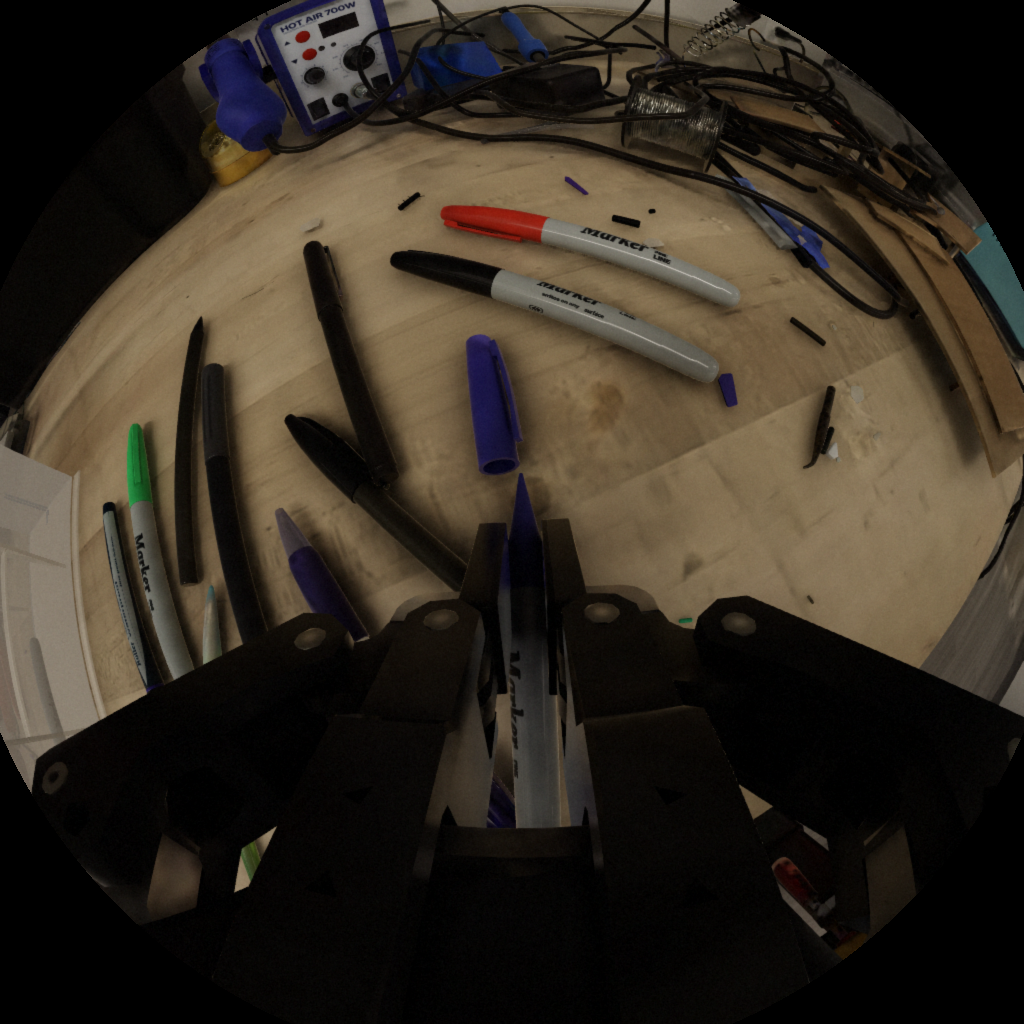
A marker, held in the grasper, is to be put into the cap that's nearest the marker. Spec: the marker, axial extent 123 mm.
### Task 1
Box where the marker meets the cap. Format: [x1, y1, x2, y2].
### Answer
[420, 400, 590, 570]
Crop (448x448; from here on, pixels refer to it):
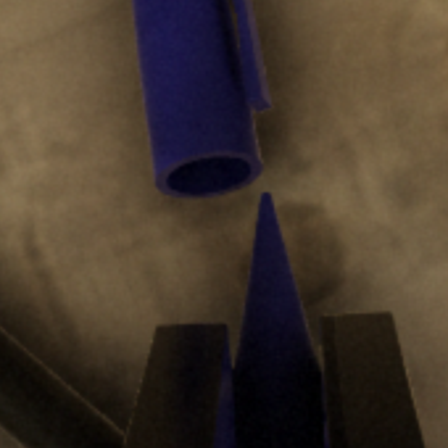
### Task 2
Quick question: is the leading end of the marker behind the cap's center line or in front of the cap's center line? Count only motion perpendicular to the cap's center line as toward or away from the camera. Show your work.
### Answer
Leading end at (265, 193), cap at (209, 176)
Gap along the axis ≈ 4.5 mm
Pushed straight in, it lands at (258, 154)
Its miss has a component of 12.2 px toward the viewer
Scale that way ≈ 3.89 px/mm
Offset = 12.2 / 3.89 = 3.1 mm
=> In front
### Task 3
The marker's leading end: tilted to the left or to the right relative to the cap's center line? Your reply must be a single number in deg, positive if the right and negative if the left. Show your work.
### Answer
Leading end at (265, 193)
20 mm back along its center line: (276, 379)
If it were straight, that would be at (301, 380)
The difference has a component of 24.1 px to the left
At about 10.33 px/mm, that's 24.1 / 10.33 = 2.3 mm
Its tail end leans asin(2.3 / 20) = 7° that way, so its leading end points to the right
=> 7
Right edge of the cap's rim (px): (251, 168)
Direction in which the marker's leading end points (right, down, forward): [-0.04, -0.93, 0.37]
